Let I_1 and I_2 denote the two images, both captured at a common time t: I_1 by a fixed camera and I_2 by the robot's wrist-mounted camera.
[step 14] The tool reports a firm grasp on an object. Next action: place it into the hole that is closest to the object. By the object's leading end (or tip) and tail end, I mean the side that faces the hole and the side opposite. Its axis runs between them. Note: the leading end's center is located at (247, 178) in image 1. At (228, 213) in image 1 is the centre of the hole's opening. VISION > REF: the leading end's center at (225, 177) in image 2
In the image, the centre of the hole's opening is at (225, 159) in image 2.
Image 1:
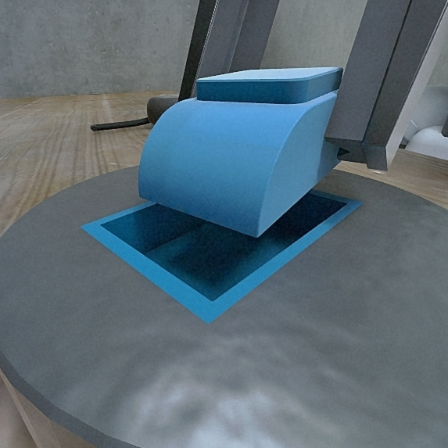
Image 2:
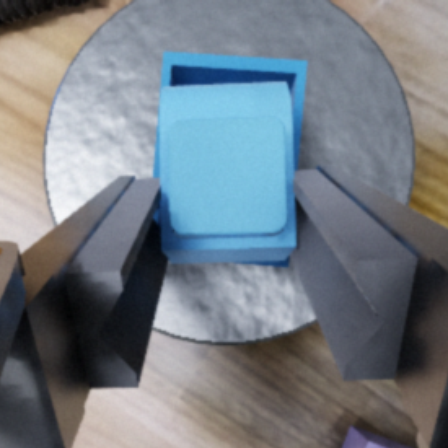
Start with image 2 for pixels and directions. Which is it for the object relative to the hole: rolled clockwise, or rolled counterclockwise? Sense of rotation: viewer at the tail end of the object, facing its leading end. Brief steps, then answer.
Across its leading end, its midline runs from (169, 179) to (282, 175)
Matched to the hole, that would run from (169, 173) to (282, 182)
So it's rolled about 6° counterclockwise
So: Counterclockwise
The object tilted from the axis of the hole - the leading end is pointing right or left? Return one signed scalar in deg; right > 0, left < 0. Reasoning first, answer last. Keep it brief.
Leading end at (225, 177)
20 mm back along its center line: (226, 147)
If it were straight, that would be at (226, 152)
The difference has a component of 0.1 px right
At about 4.28 px/mm, that's 0.1 / 4.28 = 0.0 mm
Its tail end leans asin(0.0 / 20) = 0° that way
So: 0
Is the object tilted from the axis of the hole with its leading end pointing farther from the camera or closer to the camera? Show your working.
If it were straight, the object would be seen about 17° from end-on
It's seen about 20° from end-on
Its tail end leans 20 - 17 = 3° farther from the camera, so its leading end points closer to the camera
So: Closer
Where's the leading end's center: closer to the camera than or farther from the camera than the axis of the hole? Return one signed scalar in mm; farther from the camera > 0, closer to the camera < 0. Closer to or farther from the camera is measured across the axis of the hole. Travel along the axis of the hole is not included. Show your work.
Image 2: leading end at (225, 177), hole at (225, 159)
Image 1: leading end at (247, 178), hole at (228, 213)
Let g be the gap along the axis, d the offset away from image 2's camera, and s the offset to the right in image 2
s ≈ 0.1 mm
In image 2 it looks -5.0 mm out along the axis: 0.32 g + 0.95 d = -5.0
In image 1 it looks 9.5 mm out along the axis: 0.9 g - 0.36 d + 0.25 s = 9.5
Solving: g = 7.4 mm, d = -7.8 mm
So: -7.8
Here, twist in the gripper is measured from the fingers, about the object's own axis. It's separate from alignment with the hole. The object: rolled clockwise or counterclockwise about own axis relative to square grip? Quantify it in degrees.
1 deg clockwise
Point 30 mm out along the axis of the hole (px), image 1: (235, 83)
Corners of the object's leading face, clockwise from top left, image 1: (138, 197), (242, 146), (341, 161), (257, 239)
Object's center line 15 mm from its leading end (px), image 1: (250, 117)
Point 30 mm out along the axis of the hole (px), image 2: (226, 113)
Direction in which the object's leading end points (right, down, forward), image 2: [0.04, 0.05, 1.00]
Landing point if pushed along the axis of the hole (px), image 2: (225, 185)
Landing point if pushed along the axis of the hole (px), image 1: (245, 204)
